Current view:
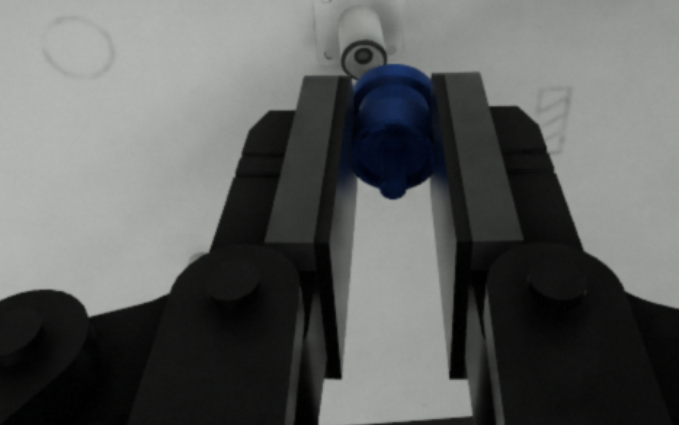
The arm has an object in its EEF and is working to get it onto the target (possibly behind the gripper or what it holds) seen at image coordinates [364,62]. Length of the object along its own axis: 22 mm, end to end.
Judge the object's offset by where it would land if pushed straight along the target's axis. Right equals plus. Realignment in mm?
-3.9 mm

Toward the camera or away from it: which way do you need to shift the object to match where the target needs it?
Toward

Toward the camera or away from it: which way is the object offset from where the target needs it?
Away

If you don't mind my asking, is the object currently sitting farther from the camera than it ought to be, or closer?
farther

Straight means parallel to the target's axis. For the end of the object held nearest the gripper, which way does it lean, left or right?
left

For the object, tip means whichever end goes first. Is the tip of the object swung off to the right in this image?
Yes.
